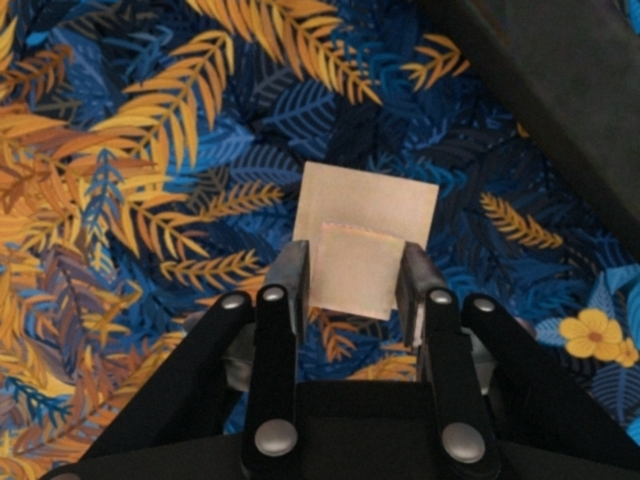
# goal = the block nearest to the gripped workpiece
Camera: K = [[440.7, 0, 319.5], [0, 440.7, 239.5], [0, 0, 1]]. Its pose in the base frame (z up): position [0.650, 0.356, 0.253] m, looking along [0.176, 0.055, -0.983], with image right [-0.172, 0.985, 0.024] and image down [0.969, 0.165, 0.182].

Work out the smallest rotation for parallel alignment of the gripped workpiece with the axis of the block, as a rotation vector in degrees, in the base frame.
[-5, 3, 0]
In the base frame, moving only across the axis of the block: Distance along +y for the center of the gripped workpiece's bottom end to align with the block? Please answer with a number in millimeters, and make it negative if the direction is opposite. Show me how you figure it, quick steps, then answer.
Move right ≈ 4.2 mm, along [-0.17, 0.99, 0.00]
Move down in the image ≈ -5.8 mm, along [0.99, 0.17, 0.00]
y: 4.2 × 0.99 + -5.8 × 0.17 = 3.2 mm
Answer: 3.2
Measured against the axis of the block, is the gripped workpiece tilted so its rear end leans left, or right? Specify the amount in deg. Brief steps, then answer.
Leading end at [354, 259]
20 mm back along its center line: [355, 267]
If it were straight, that would be at [359, 271]
The difference has a component of 4.3 px left
At about 2.68 px/mm, that's 4.3 / 2.68 = 1.6 mm
Its rear end leans asin(1.6 / 20) = 5° that way, so its leading end points right
Answer: Left, 5°
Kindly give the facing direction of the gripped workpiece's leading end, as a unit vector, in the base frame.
[0.06, 0.09, -0.99]
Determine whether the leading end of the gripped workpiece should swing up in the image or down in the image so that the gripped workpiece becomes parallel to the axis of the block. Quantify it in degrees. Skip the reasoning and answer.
Up, 4°
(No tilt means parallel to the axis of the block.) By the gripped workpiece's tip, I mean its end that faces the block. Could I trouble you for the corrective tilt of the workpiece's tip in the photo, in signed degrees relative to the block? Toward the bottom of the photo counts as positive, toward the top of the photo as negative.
-4°
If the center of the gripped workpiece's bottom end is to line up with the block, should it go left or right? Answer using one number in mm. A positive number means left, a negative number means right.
-4.2
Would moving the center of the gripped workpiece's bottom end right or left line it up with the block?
Right
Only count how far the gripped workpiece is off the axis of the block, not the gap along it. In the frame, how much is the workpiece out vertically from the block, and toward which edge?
5.8 mm, toward the bottom edge
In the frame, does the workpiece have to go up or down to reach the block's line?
It has to go up in the frame.
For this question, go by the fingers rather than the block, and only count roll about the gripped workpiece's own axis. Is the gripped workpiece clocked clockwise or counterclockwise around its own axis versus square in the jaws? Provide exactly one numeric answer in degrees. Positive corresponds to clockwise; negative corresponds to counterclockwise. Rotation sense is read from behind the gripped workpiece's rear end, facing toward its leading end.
10
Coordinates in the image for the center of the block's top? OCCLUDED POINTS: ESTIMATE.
[360, 239]
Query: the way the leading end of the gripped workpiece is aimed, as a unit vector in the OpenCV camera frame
[0.06, -0.11, 0.99]
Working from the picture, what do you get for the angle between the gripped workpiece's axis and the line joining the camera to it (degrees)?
9°
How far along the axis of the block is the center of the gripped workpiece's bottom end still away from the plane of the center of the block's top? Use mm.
Hard to tell when looking along the axis: probably 4 to 25 mm. A look from the side would settle it.
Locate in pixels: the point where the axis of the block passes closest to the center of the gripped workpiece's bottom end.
[364, 246]
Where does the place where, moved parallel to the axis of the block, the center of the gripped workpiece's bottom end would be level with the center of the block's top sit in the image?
[350, 252]
